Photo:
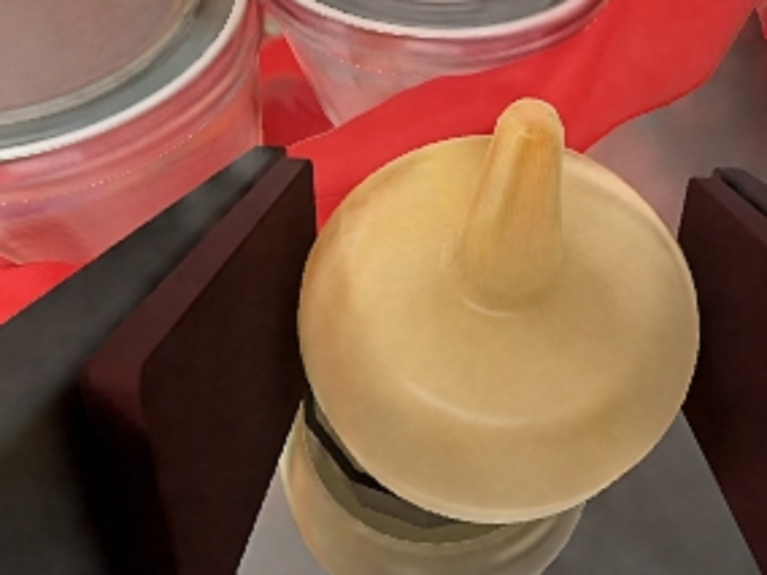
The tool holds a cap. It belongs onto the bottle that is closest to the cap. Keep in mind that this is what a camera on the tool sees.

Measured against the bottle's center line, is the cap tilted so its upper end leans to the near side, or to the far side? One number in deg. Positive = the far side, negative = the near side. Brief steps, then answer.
Lower end at [493, 341]
30 mm back along its center line: [516, 208]
If it were straight, that would be at [517, 179]
The difference has a component of 27.9 px to the near side
At about 9.52 px/mm, that's 27.9 / 9.52 = 2.9 mm
Its upper end leans asin(2.9 / 30) = 6° that way, so its lower end points to the far side
Final answer: -6
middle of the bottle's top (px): [439, 363]
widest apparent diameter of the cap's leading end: 348 px
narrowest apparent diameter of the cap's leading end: 326 px
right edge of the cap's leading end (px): [665, 351]
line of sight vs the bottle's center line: 24°
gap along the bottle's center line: 7.5 mm
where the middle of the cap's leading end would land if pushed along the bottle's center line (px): [490, 366]
